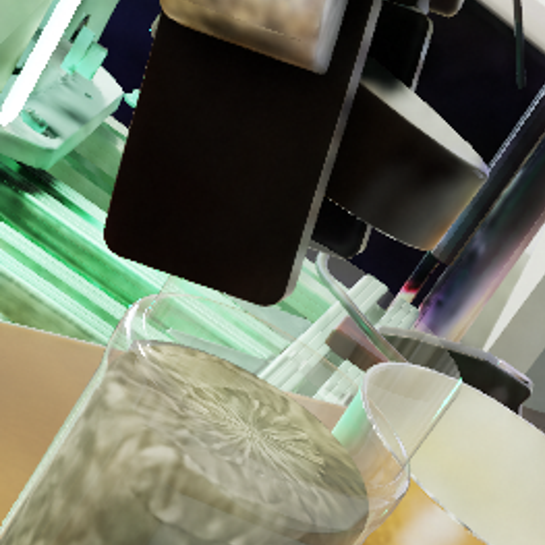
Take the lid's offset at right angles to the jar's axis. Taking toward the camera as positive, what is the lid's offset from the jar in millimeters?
-9.0 mm
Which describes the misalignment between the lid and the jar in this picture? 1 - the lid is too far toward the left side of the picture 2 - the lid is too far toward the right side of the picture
1
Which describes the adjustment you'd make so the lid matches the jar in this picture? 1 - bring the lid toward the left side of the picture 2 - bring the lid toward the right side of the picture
2
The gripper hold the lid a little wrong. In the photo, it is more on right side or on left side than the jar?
Left side
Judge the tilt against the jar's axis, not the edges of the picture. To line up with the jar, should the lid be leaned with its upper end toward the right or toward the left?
Its upper end should be leaned toward the left.
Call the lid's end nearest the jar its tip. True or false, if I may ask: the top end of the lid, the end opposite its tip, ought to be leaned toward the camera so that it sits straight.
True
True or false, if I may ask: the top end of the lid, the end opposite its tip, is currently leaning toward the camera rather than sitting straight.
False
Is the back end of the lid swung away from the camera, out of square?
Yes
